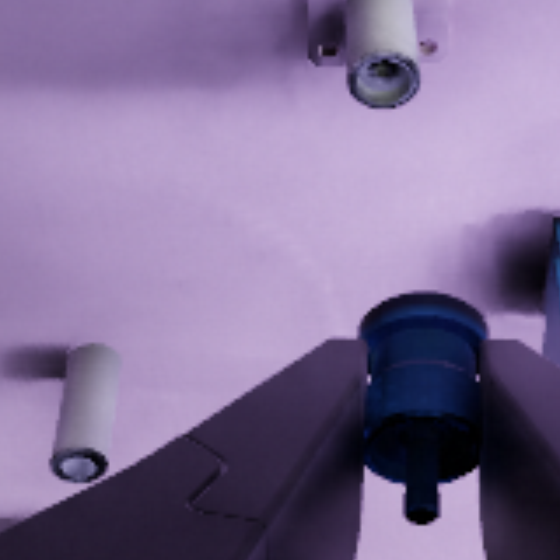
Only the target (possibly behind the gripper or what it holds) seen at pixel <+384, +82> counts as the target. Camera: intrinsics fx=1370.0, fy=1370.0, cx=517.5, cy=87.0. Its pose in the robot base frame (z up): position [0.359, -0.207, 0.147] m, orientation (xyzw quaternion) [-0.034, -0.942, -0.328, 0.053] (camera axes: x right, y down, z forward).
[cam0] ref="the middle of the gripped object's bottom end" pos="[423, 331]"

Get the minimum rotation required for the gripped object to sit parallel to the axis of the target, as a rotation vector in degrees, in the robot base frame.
[3, -5, 0]
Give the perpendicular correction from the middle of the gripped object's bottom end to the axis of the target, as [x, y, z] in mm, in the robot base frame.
[1.8, -13.0, 0.0]
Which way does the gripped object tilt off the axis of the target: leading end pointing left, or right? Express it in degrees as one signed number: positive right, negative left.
5
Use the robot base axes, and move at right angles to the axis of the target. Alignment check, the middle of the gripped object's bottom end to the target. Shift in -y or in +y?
-y
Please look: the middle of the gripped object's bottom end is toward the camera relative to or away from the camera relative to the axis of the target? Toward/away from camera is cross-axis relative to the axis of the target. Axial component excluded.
away
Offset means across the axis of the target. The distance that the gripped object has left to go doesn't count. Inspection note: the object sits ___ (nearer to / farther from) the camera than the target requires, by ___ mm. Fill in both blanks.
Farther from, 13.0 mm
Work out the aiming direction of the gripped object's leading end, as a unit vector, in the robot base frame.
[-0.08, -0.05, -1.00]
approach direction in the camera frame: [-0.12, -0.62, 0.78]
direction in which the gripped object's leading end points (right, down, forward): [-0.04, -0.66, 0.75]
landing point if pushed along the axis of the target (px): [408, 166]
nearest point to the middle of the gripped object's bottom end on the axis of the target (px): [396, 245]
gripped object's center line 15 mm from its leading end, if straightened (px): [434, 448]
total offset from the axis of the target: 13.2 mm
